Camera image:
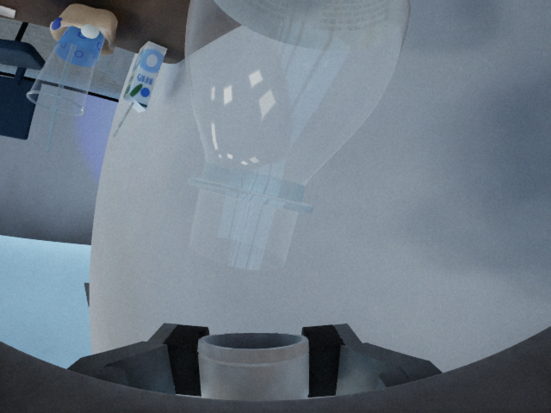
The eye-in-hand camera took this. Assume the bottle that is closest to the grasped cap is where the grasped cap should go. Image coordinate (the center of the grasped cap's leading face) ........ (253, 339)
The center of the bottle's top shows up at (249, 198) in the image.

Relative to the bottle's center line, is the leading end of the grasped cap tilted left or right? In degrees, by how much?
Left, 13.7 degrees
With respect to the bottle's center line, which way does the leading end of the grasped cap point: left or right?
Left
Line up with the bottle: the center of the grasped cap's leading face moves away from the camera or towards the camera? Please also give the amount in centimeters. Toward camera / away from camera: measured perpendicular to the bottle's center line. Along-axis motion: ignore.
Unclear from this view: probably between 0.6 cm towards and 0.5 cm away. A closer look or another angle would help.
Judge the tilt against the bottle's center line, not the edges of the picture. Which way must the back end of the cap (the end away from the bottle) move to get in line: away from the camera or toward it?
Away from the camera
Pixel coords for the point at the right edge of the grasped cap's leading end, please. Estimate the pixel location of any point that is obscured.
(307, 337)
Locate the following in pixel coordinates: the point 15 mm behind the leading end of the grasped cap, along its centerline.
(254, 387)
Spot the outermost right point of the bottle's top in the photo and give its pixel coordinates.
(310, 213)
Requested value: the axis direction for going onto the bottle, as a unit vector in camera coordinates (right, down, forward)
[0.24, -0.97, -0.07]
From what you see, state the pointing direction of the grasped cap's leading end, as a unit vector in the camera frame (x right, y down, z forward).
[-0.02, -0.95, 0.32]
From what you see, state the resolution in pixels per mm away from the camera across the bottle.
0.4
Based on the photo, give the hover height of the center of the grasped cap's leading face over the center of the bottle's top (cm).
3.8 cm
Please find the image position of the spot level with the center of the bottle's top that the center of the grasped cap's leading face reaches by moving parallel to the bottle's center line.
(286, 208)
